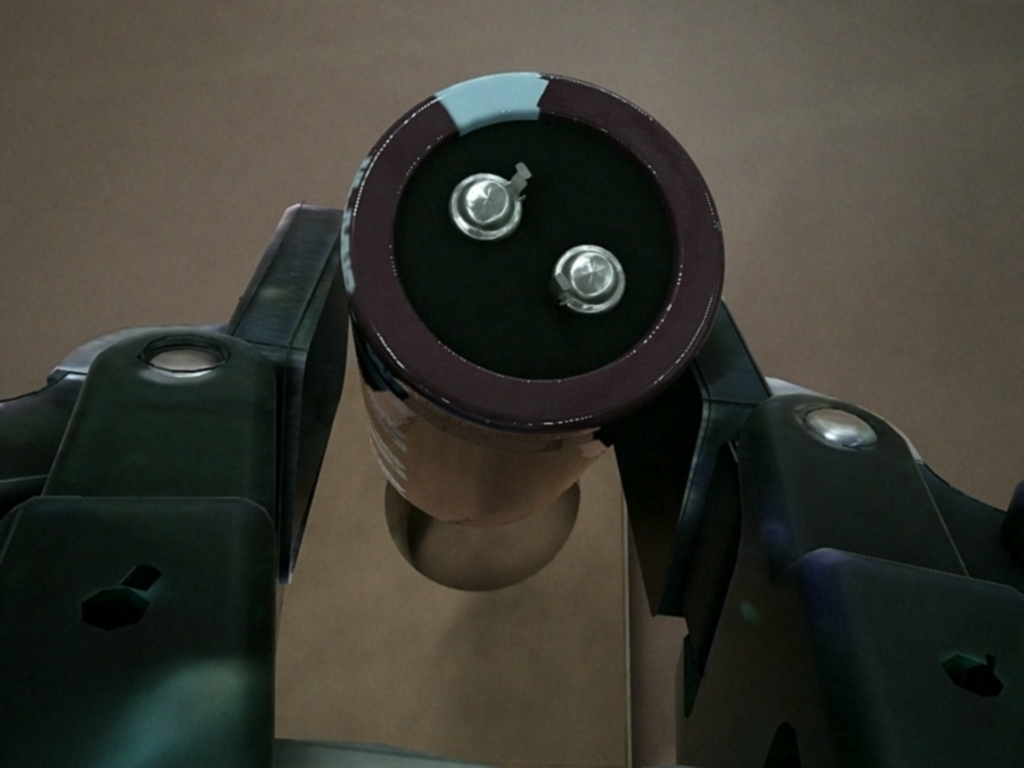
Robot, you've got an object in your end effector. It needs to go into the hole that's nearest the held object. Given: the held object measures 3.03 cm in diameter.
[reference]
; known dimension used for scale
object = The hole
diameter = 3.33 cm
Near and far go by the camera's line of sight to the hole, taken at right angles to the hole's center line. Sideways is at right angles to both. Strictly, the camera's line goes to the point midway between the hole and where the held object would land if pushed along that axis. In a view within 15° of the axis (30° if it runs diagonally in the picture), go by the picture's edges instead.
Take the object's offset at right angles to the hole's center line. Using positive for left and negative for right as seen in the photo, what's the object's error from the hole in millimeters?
-4.7 mm

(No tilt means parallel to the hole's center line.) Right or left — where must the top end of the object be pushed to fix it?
It must be pushed to the left.

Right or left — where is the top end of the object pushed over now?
It is pushed over to the right.

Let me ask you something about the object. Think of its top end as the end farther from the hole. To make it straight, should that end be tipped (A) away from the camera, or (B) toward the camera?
A

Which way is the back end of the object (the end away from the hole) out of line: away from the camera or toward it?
Toward it

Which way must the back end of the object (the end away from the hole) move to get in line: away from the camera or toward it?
Away from the camera

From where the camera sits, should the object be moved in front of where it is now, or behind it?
behind

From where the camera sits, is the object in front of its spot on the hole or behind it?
in front

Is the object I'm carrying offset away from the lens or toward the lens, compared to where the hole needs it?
It's offset toward the lens.
